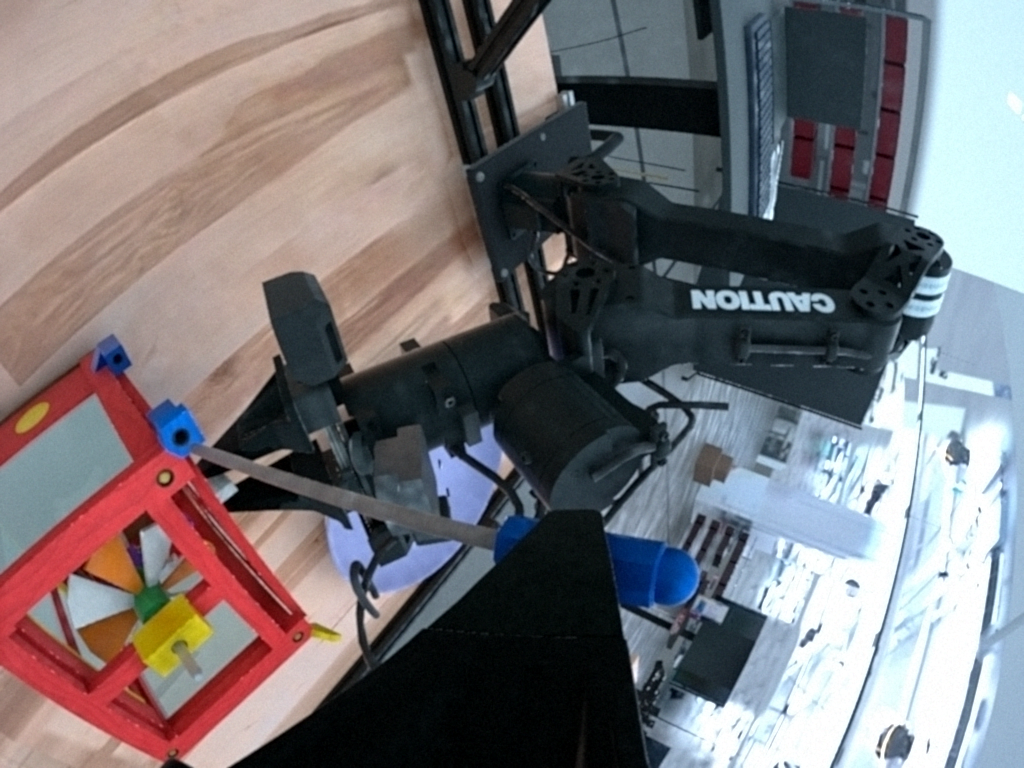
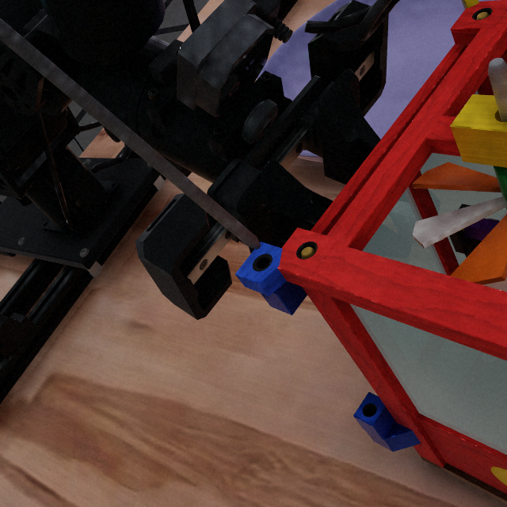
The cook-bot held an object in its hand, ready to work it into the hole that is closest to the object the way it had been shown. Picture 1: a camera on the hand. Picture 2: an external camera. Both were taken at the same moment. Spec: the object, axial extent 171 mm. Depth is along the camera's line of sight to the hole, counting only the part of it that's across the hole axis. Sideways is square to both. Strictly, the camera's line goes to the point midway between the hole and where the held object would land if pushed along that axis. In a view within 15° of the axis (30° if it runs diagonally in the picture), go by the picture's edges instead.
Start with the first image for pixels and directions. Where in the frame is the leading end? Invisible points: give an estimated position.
[191, 446]
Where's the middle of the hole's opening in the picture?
[181, 437]
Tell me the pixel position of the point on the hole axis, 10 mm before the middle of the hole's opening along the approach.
[190, 448]
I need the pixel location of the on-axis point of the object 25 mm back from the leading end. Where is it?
[223, 458]
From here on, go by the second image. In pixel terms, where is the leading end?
[258, 247]
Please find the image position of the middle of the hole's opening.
[262, 262]
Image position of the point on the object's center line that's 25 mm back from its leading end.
[209, 205]
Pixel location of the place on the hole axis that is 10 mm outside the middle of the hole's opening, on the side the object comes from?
[249, 244]
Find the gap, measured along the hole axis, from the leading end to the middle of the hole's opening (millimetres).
4.8
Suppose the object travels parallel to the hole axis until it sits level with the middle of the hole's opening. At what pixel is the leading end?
[265, 255]
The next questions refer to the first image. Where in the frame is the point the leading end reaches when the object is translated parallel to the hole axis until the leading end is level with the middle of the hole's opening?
[186, 441]
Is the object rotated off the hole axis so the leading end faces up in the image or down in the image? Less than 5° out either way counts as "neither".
down
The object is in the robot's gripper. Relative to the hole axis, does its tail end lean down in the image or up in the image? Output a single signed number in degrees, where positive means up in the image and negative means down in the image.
13
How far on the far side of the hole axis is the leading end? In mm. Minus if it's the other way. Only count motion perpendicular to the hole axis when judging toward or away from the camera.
3.0
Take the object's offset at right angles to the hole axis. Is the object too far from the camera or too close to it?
Too far from the camera, by 3.0 mm.
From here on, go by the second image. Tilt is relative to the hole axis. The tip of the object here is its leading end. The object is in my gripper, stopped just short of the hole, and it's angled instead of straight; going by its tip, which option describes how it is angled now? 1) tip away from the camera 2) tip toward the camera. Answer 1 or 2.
2
